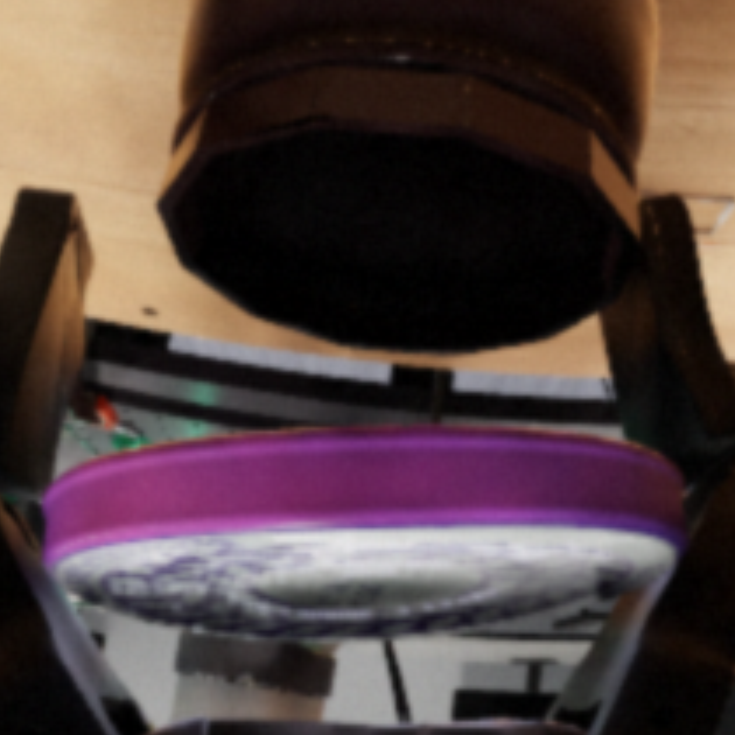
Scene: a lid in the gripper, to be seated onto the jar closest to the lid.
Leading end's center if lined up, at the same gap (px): [358, 532]
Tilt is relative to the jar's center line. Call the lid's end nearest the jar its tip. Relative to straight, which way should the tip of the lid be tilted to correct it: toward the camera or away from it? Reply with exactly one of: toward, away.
toward
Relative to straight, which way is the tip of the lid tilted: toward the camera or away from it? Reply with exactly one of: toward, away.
away
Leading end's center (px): [365, 532]
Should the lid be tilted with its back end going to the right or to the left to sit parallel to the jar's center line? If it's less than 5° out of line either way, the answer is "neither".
Left
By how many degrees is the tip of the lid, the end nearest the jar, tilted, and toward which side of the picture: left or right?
9° to the left
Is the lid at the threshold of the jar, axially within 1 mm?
No
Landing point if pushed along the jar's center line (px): [398, 260]
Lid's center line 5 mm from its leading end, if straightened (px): [359, 575]
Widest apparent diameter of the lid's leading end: 638 px
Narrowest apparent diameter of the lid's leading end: 166 px
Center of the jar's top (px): [392, 262]
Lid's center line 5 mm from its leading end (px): [367, 575]
